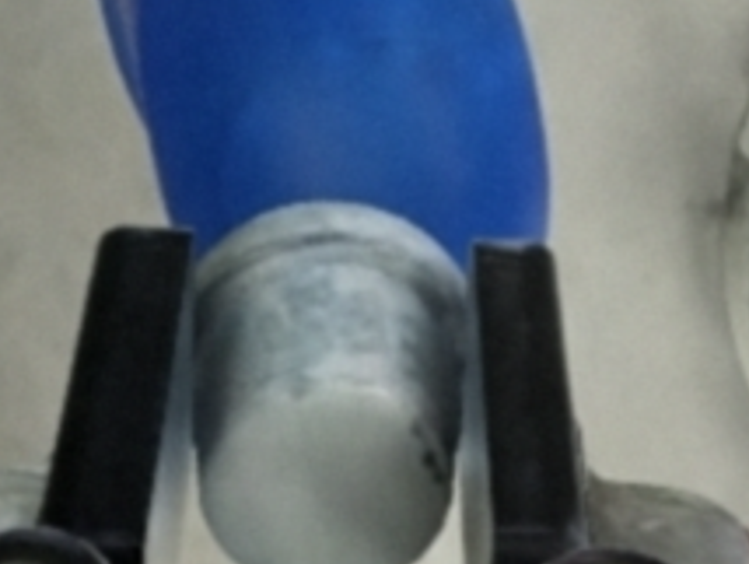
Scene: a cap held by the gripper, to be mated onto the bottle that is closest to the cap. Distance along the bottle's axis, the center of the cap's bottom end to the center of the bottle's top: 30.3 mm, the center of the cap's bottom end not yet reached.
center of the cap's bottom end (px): (327, 337)
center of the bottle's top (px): (376, 238)
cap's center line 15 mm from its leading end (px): (326, 429)
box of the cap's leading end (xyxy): [173, 199, 479, 468]
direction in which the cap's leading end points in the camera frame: [-0.04, -0.42, 0.91]
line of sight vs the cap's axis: 28 deg
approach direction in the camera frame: [-0.13, -0.33, 0.93]
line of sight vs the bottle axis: 21 deg
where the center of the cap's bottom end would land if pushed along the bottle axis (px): (298, 213)

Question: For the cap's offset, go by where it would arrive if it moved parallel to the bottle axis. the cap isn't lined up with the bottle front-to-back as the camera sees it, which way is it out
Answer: forward, toward the camera

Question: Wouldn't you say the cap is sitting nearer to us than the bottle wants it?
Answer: Yes

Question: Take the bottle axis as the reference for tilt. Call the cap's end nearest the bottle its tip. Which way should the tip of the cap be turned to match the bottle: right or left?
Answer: Left

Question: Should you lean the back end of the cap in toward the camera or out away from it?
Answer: toward

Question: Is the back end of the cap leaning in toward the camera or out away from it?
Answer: away
